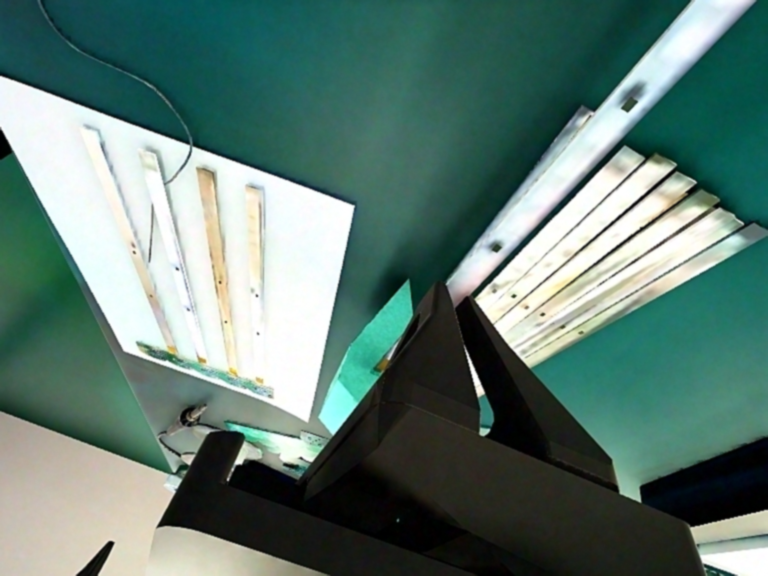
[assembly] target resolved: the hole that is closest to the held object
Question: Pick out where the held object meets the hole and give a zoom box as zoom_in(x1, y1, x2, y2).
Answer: zoom_in(320, 320, 420, 420)
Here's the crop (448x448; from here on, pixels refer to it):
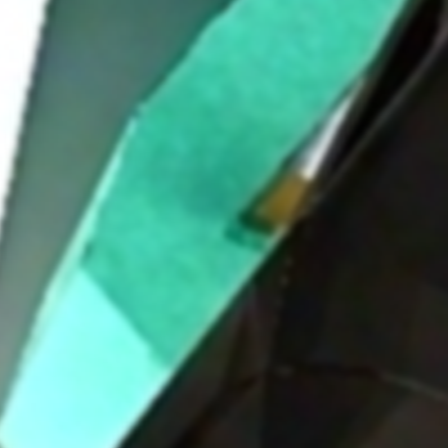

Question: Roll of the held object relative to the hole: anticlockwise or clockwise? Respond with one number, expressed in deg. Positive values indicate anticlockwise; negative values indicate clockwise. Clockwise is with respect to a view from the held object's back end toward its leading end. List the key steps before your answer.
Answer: Across its leading end, its midline runs from (236, 218) to (313, 250)
Matched to the hole, that would run from (237, 217) to (313, 251)
So it's rolled about 2° anticlockwise
Final answer: 2
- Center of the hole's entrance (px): (269, 245)
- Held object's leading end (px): (275, 234)
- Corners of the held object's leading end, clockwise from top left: (238, 212), (315, 245), (312, 255), (235, 223)
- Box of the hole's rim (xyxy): [222, 217, 316, 272]
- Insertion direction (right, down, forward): [-0.29, 0.57, 0.77]
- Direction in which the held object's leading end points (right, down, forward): [-0.39, 0.56, 0.73]
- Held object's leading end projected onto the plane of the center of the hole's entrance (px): (269, 242)
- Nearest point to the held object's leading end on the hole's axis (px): (275, 236)
